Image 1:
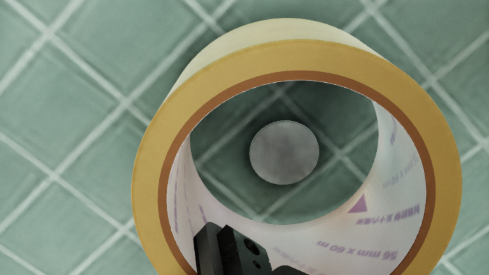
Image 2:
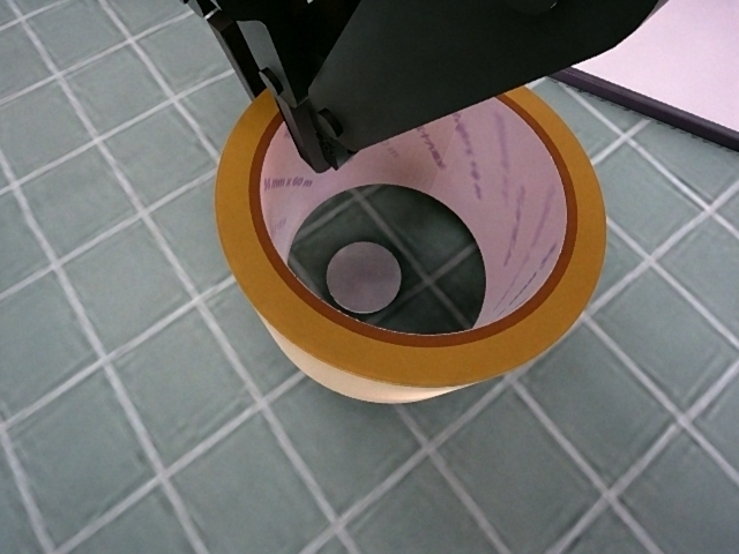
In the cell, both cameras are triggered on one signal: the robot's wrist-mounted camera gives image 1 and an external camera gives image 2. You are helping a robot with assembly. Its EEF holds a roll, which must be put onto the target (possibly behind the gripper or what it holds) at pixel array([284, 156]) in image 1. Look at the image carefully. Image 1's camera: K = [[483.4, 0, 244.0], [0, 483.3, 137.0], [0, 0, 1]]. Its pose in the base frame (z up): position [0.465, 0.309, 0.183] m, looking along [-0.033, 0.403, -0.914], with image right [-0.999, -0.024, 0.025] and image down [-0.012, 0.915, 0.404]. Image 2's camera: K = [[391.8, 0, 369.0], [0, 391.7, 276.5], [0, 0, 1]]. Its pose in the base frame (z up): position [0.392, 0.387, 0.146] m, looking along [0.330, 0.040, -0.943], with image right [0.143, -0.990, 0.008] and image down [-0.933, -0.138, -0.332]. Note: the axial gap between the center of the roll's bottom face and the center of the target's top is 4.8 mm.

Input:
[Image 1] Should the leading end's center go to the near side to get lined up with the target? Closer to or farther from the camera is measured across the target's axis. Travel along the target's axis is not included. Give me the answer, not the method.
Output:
no

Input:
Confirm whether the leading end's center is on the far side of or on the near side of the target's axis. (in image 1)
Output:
near side

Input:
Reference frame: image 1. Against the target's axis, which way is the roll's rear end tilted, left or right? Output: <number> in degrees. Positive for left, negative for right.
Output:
1

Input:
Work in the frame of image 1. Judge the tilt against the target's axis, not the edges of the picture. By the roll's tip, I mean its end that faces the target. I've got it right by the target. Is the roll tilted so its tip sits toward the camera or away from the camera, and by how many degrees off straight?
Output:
Tip away from the camera, 5°
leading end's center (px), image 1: (283, 141)
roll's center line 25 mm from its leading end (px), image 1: (288, 166)
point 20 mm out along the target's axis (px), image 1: (290, 180)
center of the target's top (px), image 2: (364, 273)
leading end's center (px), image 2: (388, 269)
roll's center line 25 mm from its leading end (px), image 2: (398, 238)
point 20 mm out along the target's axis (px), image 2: (363, 253)
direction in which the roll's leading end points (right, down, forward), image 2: [-0.09, 0.36, 0.93]
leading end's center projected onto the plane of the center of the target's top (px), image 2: (387, 273)
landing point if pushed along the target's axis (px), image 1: (282, 136)
